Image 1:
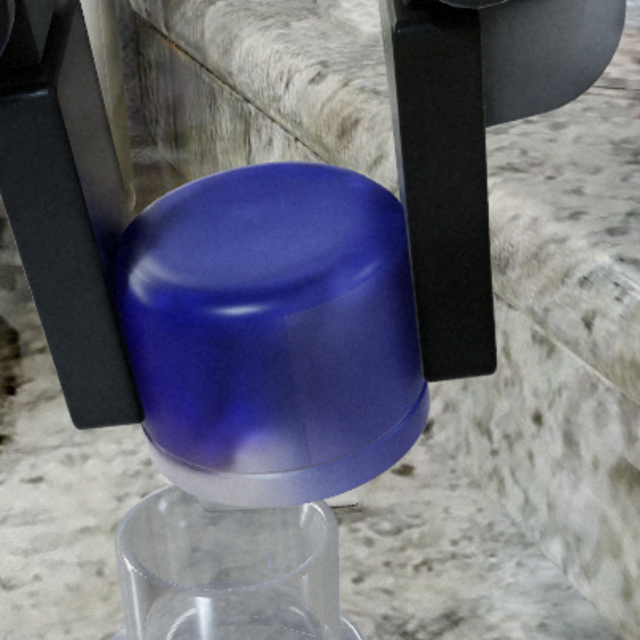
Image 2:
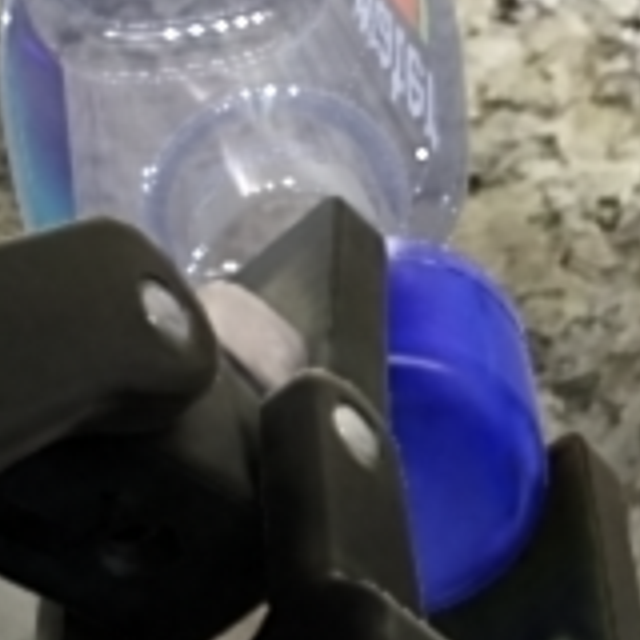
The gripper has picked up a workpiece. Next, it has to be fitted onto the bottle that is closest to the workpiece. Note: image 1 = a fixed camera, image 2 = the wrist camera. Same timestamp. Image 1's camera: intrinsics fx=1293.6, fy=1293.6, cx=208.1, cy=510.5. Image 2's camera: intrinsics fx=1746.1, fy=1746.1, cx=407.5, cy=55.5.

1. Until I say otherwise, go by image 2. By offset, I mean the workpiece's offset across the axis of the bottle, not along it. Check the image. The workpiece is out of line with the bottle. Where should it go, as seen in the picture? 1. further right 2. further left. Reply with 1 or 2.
2
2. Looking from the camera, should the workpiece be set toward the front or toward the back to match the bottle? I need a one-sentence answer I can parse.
It should be set toward the front.
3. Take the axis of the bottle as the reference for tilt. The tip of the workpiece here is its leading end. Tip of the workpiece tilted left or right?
Right
